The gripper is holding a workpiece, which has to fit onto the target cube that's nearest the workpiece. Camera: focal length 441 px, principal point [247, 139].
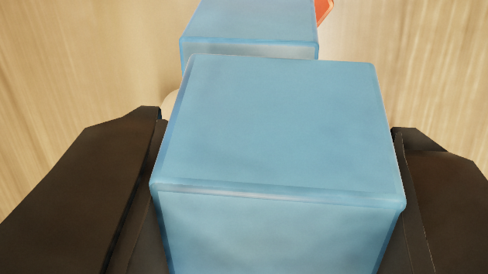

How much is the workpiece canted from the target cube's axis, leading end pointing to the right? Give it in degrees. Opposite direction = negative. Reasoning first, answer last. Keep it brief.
Leading end at [276, 127]
20 mm back along its center line: [272, 214]
If it were straight, that would be at [270, 202]
The difference has a component of 3.6 px to the right
At about 6.76 px/mm, that's 3.6 / 6.76 = 0.5 mm
Its tail end leans asin(0.5 / 20) = 1° that way, so its leading end points to the left
Final answer: -1
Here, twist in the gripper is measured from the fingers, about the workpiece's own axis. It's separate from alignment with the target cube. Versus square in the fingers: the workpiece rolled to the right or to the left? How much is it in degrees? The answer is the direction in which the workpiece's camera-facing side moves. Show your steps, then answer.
Across its leading end, its midline runs from [196, 122] to [358, 132]
Square in the fingers, that would run from [196, 122] to [358, 131]
So it's rolled about 0°
Final answer: 0°
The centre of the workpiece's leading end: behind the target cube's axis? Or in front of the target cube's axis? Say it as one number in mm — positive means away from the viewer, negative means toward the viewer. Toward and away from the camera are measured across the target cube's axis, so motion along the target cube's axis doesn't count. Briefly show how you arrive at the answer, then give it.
Leading end at [276, 127], target cube at [248, 103]
Gap along the axis ≈ 13.1 mm
Pushed straight on, it lands at [279, 91]
Its miss has a component of 15.8 px toward the viewer
Scale that way ≈ 4.13 px/mm
Offset = 15.8 / 4.13 = 3.8 mm
Final answer: -3.8
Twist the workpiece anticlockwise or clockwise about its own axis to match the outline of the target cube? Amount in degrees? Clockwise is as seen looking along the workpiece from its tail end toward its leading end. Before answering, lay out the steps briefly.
Across its leading end, its midline runs from [196, 122] to [358, 132]
Matched to the target cube, that would run from [196, 123] to [359, 130]
So it's rolled about 1° clockwise
Final answer: 1° anticlockwise
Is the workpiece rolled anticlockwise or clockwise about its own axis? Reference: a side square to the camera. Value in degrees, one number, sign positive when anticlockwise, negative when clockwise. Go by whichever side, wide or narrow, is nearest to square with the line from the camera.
-1
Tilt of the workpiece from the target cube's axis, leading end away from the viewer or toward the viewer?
Toward
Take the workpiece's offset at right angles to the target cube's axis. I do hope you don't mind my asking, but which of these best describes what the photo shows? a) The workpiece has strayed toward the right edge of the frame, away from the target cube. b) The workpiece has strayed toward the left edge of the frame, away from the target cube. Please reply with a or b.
a
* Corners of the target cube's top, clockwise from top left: [176, 36], [321, 41], [310, 161], [188, 154]
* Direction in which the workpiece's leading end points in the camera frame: [0.08, -0.68, 0.73]
